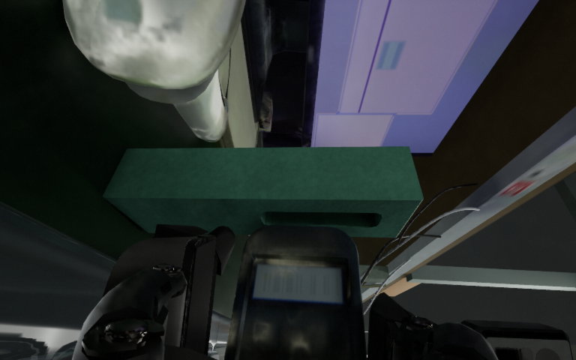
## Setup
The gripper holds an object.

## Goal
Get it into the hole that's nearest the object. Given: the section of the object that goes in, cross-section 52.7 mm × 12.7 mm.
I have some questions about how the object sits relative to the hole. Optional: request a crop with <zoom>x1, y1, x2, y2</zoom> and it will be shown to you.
<zoom>190, 60, 490, 360</zoom>
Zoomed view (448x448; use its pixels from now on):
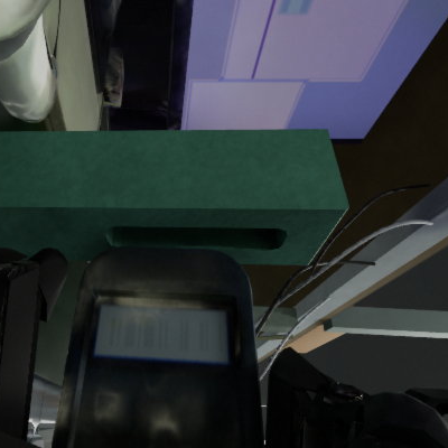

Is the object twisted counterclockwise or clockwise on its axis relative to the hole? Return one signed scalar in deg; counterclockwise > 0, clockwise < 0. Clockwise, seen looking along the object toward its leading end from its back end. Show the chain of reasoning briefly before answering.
Across its leading end, its midline runs from (108, 249) to (225, 253)
Matched to the hole, that would run from (108, 249) to (225, 254)
So it's rolled about 1° counterclockwise
Final answer: 1

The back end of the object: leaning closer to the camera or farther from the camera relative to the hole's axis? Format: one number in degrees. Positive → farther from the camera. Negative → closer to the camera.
-1

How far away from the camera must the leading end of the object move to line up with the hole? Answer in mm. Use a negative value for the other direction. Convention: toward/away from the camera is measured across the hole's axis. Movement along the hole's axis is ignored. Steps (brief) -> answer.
Leading end at (165, 251), hole at (194, 239)
Gap along the axis ≈ 0.8 mm
Pushed straight in, it lands at (165, 249)
Its miss has a component of 11.0 px farther from the camera
Scale that way ≈ 1.32 px/mm
Offset = 11.0 / 1.32 = 8.3 mm
Final answer: -8.3

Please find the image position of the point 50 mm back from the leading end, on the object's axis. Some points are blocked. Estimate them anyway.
(157, 428)

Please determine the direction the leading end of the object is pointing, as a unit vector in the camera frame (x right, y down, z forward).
[0.07, -0.81, 0.58]

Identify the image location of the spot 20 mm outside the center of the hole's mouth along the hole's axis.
(195, 302)

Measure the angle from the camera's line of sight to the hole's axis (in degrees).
64°

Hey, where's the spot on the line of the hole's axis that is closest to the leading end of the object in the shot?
(194, 241)

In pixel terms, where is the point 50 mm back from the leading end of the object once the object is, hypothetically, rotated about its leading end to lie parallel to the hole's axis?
(161, 429)
